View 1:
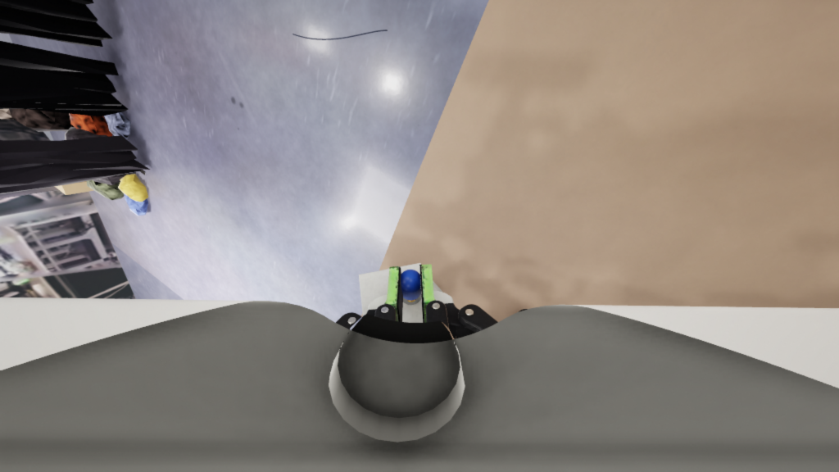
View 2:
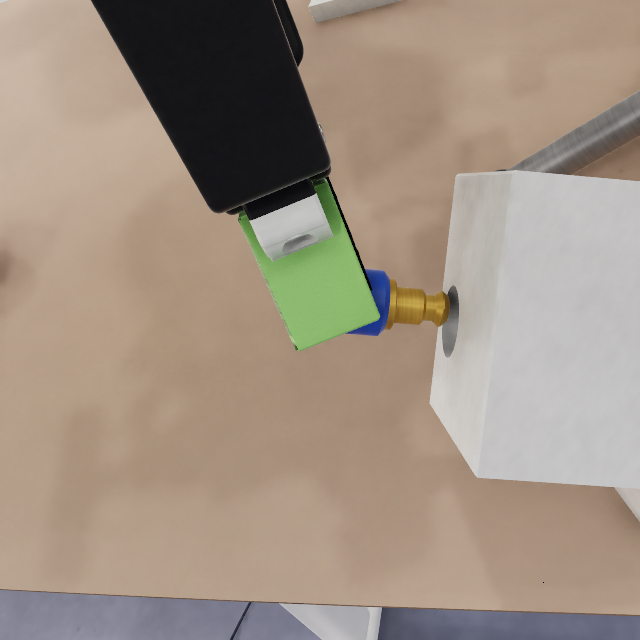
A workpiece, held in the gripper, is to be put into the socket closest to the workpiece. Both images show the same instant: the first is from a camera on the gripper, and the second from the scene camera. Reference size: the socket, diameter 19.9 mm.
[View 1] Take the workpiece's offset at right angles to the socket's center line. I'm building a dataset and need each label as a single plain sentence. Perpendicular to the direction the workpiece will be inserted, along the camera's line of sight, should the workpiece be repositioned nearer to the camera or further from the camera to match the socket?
It should be repositioned further from the camera.
